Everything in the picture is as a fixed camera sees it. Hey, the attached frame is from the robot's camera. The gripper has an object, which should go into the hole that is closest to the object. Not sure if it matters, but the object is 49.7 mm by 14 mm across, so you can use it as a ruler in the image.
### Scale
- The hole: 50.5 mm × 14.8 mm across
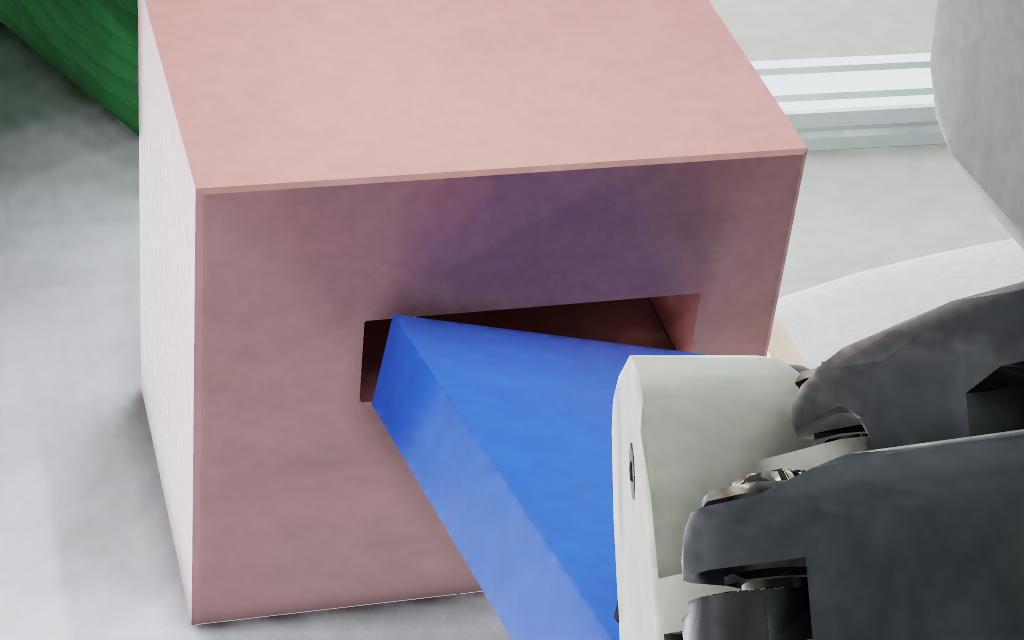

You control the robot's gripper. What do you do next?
Tilt the object's back end 7° left and 13° to the far side, pivoting on its leading end. Roll it 13° counterclockwise, as seen from its back end. Shift the object 0.5 mm to the near side. Then guide it straight in.
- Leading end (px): (545, 379)
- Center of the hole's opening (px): (531, 347)
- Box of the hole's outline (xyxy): [359, 293, 700, 402]
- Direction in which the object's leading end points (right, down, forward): [-0.29, -0.36, 0.89]
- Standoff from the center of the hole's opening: 7.1 mm
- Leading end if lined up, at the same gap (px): (544, 377)
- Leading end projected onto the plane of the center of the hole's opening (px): (532, 349)
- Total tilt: 15°
